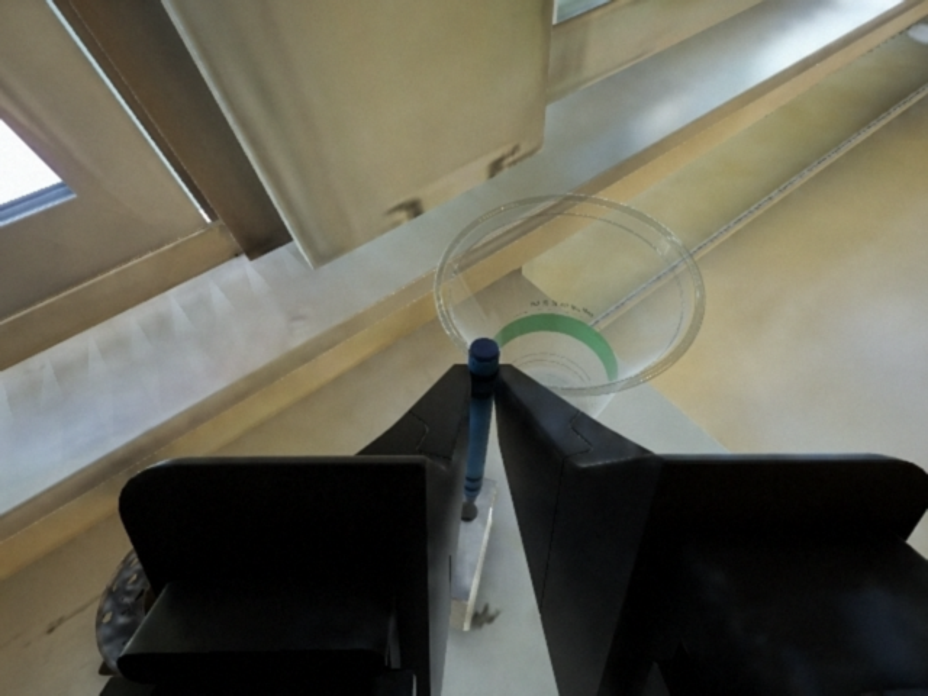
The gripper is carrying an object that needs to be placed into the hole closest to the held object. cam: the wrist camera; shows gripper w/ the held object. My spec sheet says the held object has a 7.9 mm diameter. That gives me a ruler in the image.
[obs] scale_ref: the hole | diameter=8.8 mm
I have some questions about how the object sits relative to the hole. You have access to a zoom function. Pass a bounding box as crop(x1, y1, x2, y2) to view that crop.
crop(390, 400, 540, 550)
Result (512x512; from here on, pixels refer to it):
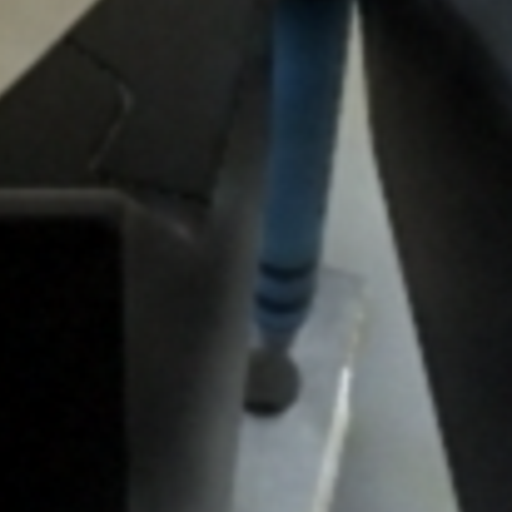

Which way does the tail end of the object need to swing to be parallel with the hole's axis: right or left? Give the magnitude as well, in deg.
1° right

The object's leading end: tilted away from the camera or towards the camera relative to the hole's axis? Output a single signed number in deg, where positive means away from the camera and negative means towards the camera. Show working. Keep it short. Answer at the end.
Leading end at [275, 344]
50 mm back along its center line: [298, 96]
If it were straight, that would be at [312, 63]
The difference has a component of 33.7 px towards the camera
At about 8.55 px/mm, that's 33.7 / 8.55 = 3.9 mm
Its tail end leans asin(3.9 / 50) = 4° that way, so its leading end points away from the camera
Final answer: +4

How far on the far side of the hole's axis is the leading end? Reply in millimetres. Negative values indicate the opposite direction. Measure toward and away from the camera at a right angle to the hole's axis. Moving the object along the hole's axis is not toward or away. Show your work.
Leading end at [275, 344], hole at [264, 381]
Gap along the axis ≈ 7.2 mm
Pushed straight in, it lands at [271, 376]
Its miss has a component of 5.8 px away from the camera
Scale that way ≈ 7.97 px/mm
Offset = 5.8 / 7.97 = 0.7 mm
Final answer: +0.7

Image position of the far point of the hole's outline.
[269, 346]

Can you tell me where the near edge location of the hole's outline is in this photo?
[260, 416]

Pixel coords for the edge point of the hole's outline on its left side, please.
[228, 375]

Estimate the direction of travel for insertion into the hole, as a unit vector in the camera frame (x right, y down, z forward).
[-0.06, 0.76, 0.65]

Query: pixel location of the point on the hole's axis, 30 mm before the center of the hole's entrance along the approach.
[282, 236]

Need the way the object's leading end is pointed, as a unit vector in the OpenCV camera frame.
[-0.03, 0.71, 0.70]

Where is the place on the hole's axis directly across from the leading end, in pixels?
[268, 349]
